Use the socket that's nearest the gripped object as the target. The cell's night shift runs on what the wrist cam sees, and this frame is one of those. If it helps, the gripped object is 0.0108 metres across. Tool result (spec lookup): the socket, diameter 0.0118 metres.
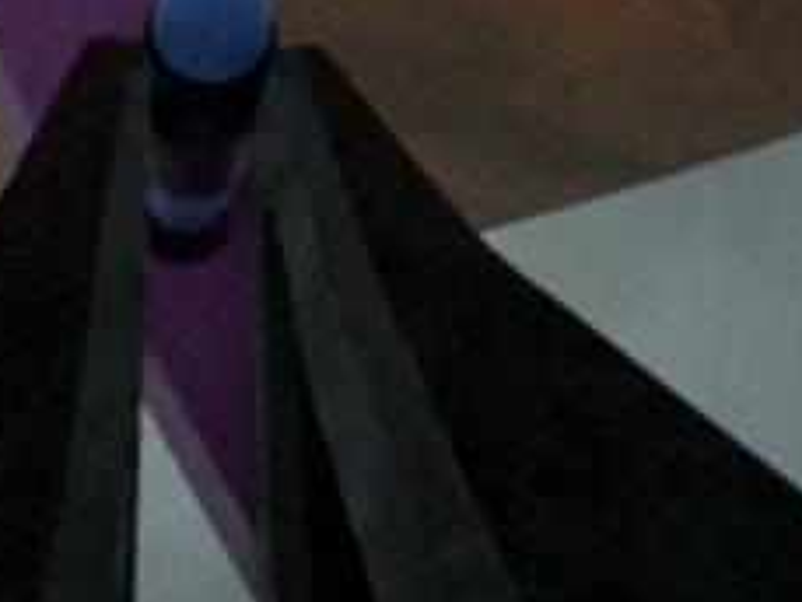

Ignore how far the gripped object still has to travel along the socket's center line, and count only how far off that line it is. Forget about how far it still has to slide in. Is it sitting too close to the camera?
No

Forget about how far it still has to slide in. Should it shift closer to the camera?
Yes
